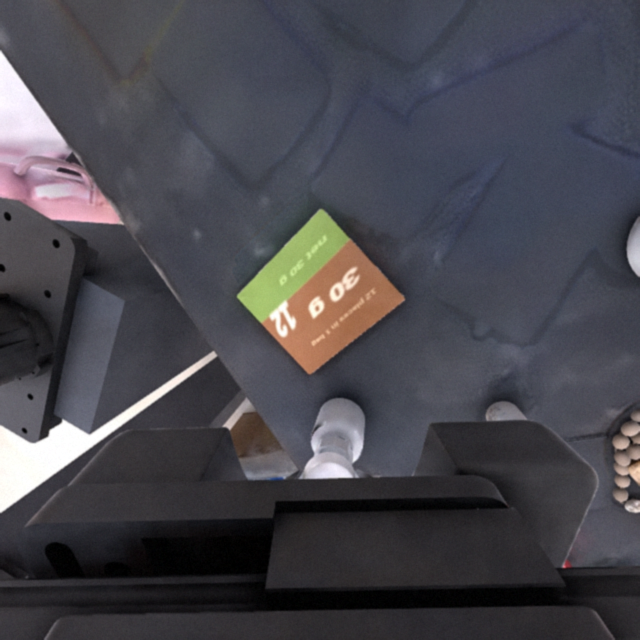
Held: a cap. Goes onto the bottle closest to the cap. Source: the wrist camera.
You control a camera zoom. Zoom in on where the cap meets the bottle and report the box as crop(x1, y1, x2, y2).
crop(260, 410, 370, 520)
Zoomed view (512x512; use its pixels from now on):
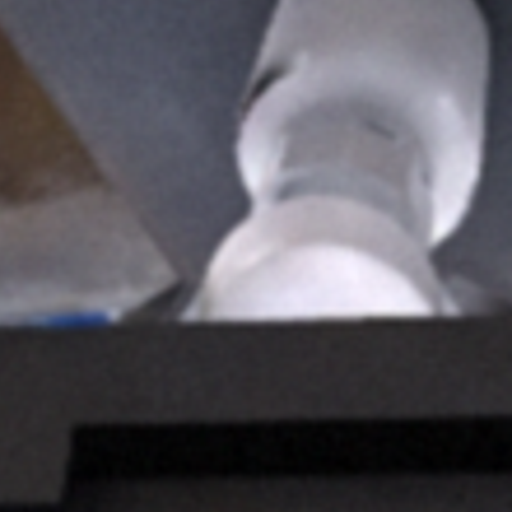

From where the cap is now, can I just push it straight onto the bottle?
Not yet. Swing the cap's back end 7.2 degrees left and 14.5 degrees away from the camera, pivoting on its leading end. Then guide it straight on.
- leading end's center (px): (321, 308)
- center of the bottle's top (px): (338, 236)
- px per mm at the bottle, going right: 8.4
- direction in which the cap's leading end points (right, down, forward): [0.02, -0.04, 1.00]
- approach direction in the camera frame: [0.18, -0.26, 0.95]
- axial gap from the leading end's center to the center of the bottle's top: 11.6 mm
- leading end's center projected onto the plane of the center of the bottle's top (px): (335, 232)
